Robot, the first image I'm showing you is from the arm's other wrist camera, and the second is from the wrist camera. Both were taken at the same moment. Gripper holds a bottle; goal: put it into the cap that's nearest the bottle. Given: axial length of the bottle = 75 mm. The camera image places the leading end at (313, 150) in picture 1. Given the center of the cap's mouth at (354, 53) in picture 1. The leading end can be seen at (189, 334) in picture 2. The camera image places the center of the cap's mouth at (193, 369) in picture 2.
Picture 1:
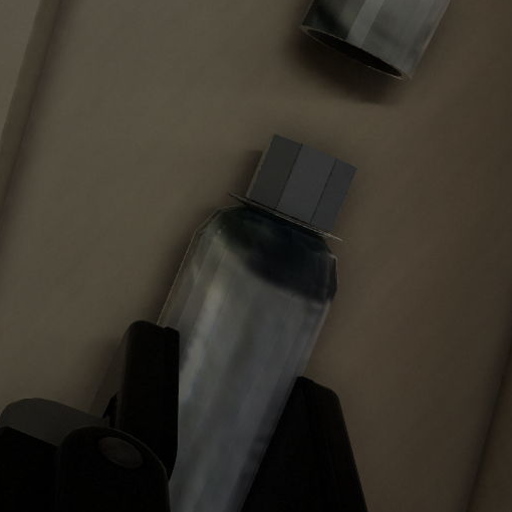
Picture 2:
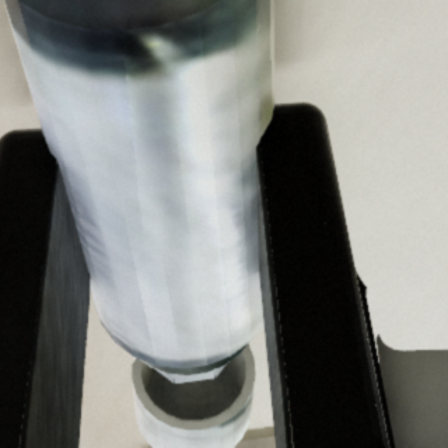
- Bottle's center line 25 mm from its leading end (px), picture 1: (246, 313)
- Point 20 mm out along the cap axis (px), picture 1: (291, 177)
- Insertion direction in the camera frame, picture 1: [0.45, -0.89, -0.02]
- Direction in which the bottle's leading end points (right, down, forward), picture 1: [0.38, -0.92, -0.01]
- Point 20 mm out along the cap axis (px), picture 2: (193, 300)
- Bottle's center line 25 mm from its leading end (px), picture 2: (173, 236)
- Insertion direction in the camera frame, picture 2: [-0.01, 0.67, 0.75]
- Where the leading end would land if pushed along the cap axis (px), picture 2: (189, 384)
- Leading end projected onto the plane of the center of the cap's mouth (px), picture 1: (361, 54)
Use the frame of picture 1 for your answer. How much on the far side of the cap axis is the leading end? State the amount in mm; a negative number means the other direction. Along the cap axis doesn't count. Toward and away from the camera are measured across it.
-2.1
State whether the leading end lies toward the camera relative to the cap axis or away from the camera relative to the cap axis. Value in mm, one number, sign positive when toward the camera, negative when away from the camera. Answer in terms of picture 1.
2.1
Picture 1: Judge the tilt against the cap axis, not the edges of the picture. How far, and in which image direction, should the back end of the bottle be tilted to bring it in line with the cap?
4° to the left
